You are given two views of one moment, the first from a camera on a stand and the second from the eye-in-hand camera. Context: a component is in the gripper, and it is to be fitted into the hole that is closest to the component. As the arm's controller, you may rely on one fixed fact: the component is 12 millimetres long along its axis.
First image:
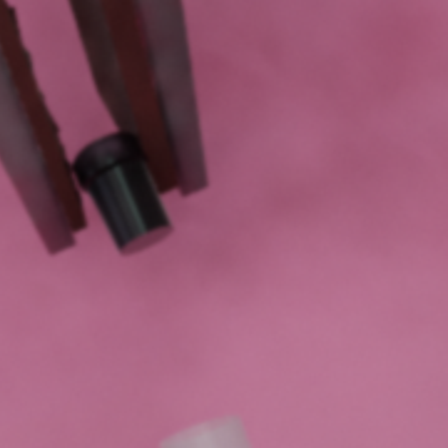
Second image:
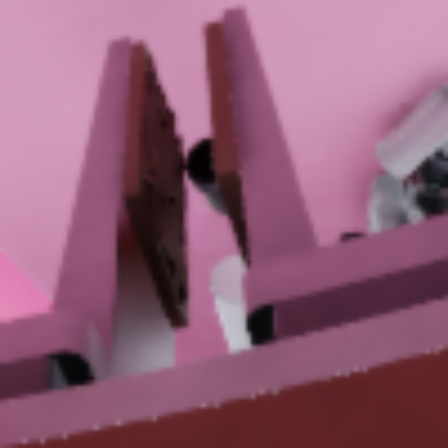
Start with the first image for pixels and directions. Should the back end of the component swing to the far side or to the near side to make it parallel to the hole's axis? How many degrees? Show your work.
Leading end at (146, 240)
10 mm back along its center line: (109, 163)
If it were straight, that would be at (117, 161)
The difference has a component of 1.9 px to the near side
At about 3.23 px/mm, that's 1.9 / 3.23 = 0.6 mm
Its back end leans asin(0.6 / 10) = 3° that way, so its leading end points to the far side
Answer: 3° to the far side

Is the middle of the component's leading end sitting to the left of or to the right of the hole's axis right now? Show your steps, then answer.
Leading end at (146, 240), hole at (199, 430)
Gap along the axis ≈ 23.1 mm
Pushed straight in, it lands at (215, 427)
Its miss has a component of 15.7 px right
Scale that way ≈ 8.89 px/mm
Offset = 15.7 / 8.89 = 1.8 mm
Answer: right

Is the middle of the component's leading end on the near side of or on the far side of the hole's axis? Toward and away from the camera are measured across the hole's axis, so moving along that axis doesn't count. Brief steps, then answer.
The first image: leading end at (146, 240), hole at (199, 430)
The second image: leading end at (228, 194), hole at (237, 279)
Let g be the gap along the axis, d the offset away from the first image's camera, and s the offset to the right in the first image
s ≈ 1.8 mm
In the first image it looks 22.6 mm out along the axis: 0.99 g - 0.12 d = 22.6
In the second image it looks 13.3 mm out along the axis: 0.47 g + 0.87 d - 0.13 s = 13.3
Solving: g = 23.2 mm, d = 3.0 mm
Answer: far side

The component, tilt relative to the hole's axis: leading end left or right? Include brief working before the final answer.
Leading end at (146, 240)
10 mm back along its center line: (109, 163)
If it were straight, that would be at (117, 161)
The difference has a component of 8.3 px left
At about 8.64 px/mm, that's 8.3 / 8.64 = 1.0 mm
Its back end leans asin(1.0 / 10) = 6° that way, so its leading end points right
Answer: right
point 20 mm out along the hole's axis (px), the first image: (138, 264)
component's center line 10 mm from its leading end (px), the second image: (214, 164)
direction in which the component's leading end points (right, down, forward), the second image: [0.26, 0.56, 0.79]
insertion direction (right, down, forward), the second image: [0.17, 0.63, 0.76]
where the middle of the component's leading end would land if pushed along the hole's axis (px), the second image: (246, 263)

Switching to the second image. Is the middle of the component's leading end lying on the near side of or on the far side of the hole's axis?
far side

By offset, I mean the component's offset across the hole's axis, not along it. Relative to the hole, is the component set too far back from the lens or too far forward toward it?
Too far back from the lens, 2.7 mm.
